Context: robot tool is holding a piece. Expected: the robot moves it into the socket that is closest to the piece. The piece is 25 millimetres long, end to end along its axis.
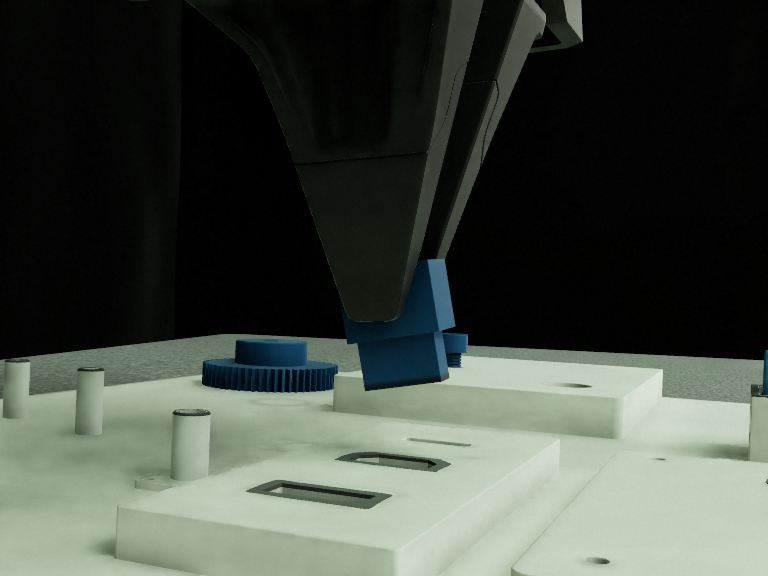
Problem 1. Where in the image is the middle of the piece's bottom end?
(409, 383)
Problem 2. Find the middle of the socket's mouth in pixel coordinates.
(395, 460)
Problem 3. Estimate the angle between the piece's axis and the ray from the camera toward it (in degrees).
84
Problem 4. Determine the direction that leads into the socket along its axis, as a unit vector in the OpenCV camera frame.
[-0.04, 1.00, -0.01]
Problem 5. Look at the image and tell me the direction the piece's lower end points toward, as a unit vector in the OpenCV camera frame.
[0.16, 0.99, -0.01]
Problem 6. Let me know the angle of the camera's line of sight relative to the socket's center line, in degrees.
79
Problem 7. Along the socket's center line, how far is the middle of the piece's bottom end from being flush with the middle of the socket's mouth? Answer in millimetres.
16.7 mm
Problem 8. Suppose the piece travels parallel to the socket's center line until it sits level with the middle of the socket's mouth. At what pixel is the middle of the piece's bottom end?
(406, 461)
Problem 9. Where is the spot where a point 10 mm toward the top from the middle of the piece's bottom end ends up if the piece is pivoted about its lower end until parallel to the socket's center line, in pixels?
(411, 337)
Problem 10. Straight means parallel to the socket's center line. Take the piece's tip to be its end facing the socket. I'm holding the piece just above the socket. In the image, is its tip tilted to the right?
Yes
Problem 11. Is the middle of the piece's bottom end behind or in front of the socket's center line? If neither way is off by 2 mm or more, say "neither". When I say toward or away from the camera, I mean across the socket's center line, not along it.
neither
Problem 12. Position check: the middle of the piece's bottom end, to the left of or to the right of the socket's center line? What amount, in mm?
2.4 mm right
